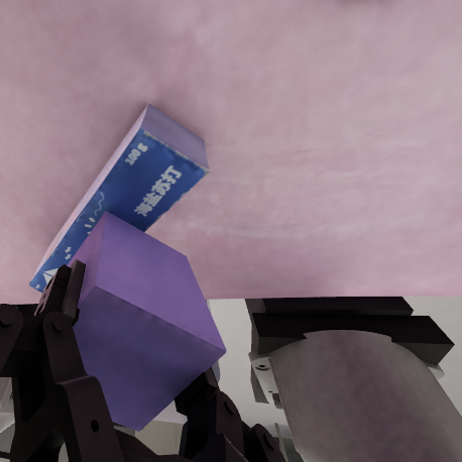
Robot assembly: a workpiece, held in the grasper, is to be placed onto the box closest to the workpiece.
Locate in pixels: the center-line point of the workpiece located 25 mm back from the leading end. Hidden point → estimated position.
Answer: (121,294)

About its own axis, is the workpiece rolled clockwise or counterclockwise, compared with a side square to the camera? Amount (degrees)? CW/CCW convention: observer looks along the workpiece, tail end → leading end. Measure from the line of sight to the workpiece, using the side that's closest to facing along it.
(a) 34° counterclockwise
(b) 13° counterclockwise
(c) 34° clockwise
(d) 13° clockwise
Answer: c

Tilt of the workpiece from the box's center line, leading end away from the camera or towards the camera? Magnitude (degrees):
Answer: 17° away

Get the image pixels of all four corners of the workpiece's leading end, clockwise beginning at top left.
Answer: (106,208), (186,255), (132,318), (56,279)

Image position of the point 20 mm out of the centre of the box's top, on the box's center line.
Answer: (86,266)

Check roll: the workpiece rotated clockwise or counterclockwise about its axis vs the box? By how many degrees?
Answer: 1° clockwise

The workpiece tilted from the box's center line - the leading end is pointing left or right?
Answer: Left

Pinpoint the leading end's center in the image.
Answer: (120,267)

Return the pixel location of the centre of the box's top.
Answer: (93,245)
